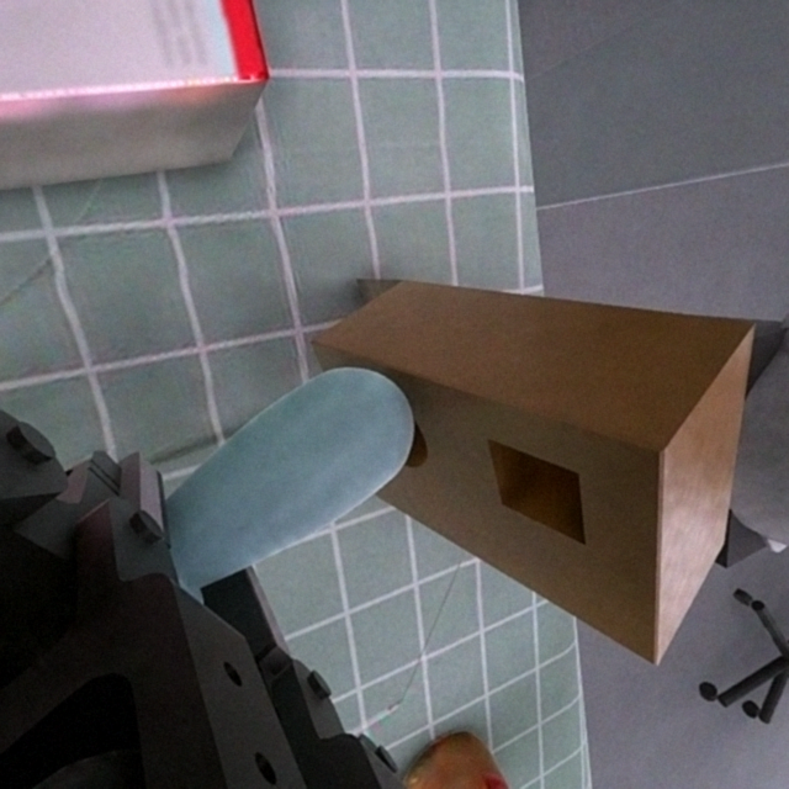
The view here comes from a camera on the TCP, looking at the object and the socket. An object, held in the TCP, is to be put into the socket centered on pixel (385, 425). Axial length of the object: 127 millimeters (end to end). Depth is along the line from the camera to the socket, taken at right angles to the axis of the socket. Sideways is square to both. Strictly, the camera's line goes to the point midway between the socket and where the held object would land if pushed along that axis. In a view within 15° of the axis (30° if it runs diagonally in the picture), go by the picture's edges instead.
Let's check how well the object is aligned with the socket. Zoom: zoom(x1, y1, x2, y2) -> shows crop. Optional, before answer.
zoom(130, 230, 560, 660)
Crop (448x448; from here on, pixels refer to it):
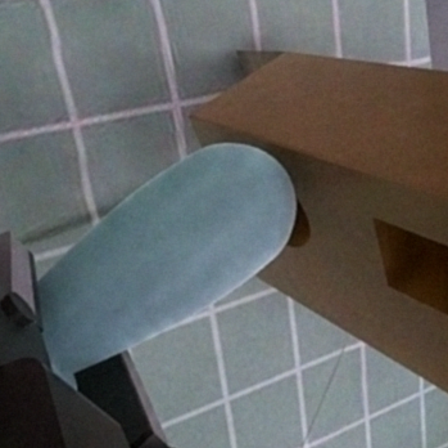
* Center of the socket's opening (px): (267, 203)
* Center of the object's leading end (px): (280, 172)
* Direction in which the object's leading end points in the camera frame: [0.76, -0.53, 0.37]
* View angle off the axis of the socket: 65°
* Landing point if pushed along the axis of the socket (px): (285, 168)

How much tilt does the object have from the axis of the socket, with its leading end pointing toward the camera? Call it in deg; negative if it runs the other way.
6

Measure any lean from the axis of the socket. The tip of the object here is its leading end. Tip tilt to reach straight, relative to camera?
6° away from the camera.

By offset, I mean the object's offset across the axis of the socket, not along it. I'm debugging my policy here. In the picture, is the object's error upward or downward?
Upward

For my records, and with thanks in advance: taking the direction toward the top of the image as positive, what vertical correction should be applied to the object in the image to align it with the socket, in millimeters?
-3.9 mm

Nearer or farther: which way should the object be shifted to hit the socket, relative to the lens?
Farther

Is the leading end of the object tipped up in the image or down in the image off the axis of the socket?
Down

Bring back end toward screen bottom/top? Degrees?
Toward screen bottom, 4°
